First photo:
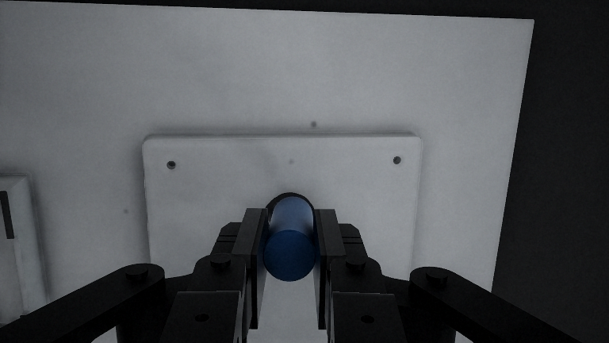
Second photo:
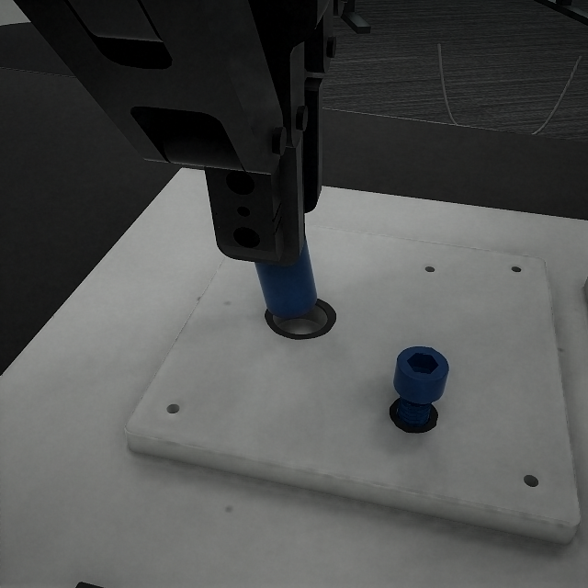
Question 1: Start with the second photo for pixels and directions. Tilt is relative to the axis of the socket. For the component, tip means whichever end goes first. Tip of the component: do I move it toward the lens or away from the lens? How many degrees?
Toward the lens, 8°
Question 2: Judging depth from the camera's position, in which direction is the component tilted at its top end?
Toward the camera's position
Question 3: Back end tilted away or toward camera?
toward
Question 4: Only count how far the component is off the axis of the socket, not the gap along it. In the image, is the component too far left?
Yes
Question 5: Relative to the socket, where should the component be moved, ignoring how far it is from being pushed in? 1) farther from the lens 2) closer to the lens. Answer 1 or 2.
2
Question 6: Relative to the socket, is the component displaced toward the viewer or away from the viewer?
Away from the viewer
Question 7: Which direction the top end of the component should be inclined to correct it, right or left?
It should be inclined to the right.
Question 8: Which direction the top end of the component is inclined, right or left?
It is inclined to the left.
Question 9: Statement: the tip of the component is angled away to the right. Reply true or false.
true
